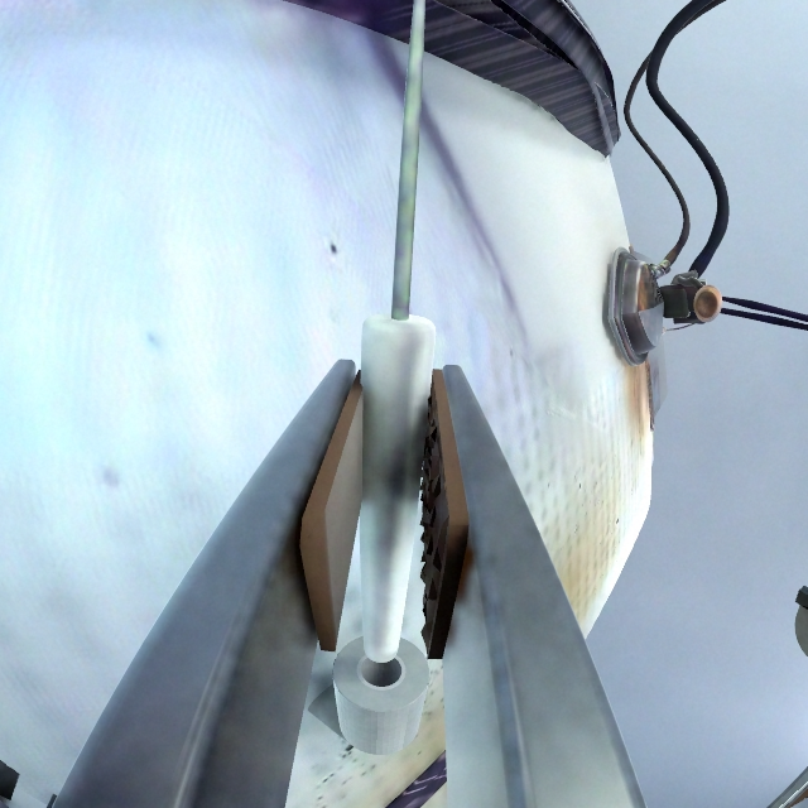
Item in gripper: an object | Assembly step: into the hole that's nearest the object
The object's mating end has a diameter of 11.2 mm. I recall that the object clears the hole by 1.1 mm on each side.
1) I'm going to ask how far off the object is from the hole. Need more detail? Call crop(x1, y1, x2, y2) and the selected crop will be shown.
crop(310, 580, 470, 740)
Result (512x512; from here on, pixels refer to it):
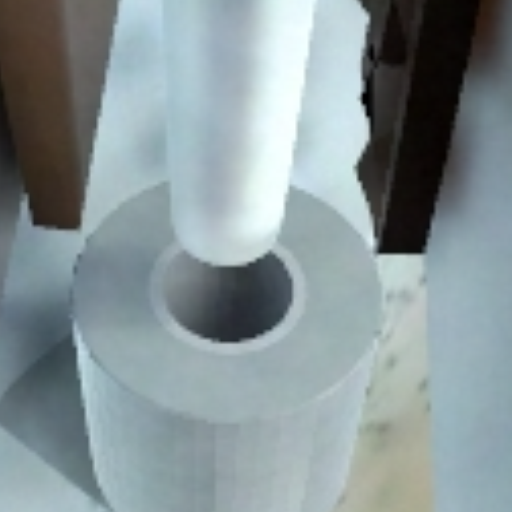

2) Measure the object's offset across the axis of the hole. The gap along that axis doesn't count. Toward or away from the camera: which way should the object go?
Away from the camera

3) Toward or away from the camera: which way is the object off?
Toward the camera

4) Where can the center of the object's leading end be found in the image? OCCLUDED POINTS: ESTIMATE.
[226, 228]

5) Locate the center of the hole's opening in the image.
[227, 288]

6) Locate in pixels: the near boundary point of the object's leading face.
[224, 272]

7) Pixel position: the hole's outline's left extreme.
[160, 284]

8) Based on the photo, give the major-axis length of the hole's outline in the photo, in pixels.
133

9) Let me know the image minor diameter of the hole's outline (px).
106

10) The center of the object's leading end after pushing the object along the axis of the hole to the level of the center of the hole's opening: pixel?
[223, 306]
